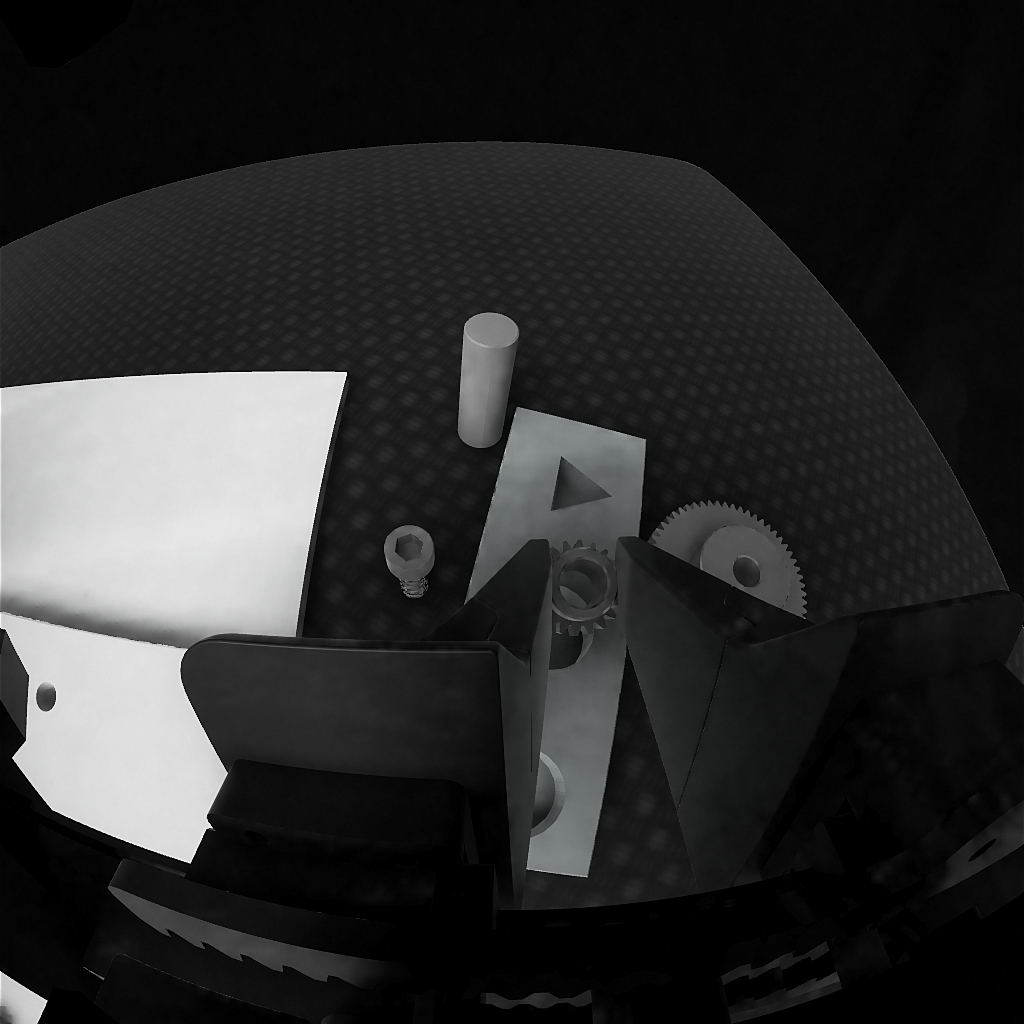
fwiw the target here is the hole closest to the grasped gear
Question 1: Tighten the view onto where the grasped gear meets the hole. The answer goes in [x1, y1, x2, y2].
[430, 490, 650, 710]
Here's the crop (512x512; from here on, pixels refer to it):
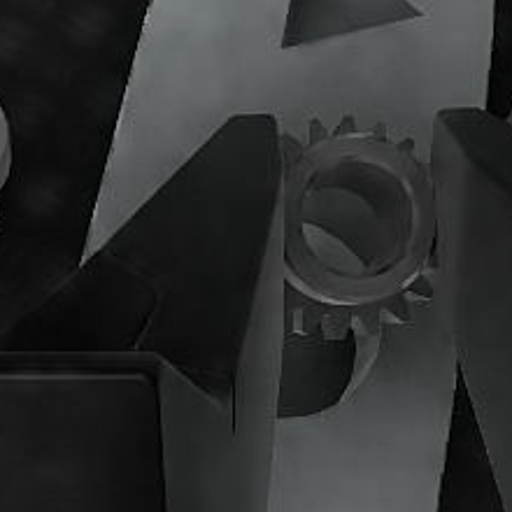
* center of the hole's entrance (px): (280, 315)
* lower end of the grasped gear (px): (333, 235)
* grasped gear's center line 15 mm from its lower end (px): (350, 222)
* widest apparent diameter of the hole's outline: 209 px
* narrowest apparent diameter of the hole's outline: 196 px
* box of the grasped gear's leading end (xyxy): [229, 132, 435, 339]
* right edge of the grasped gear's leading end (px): (435, 236)
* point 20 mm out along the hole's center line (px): (318, 258)
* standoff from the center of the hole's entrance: 10 mm
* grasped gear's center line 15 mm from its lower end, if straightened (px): (368, 181)
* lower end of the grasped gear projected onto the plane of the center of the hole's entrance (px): (313, 265)
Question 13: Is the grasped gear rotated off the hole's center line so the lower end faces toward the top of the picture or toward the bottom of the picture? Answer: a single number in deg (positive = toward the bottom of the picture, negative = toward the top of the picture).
-16
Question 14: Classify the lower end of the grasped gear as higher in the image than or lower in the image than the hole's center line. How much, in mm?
6 mm higher
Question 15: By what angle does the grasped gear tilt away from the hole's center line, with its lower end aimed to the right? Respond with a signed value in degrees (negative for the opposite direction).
7
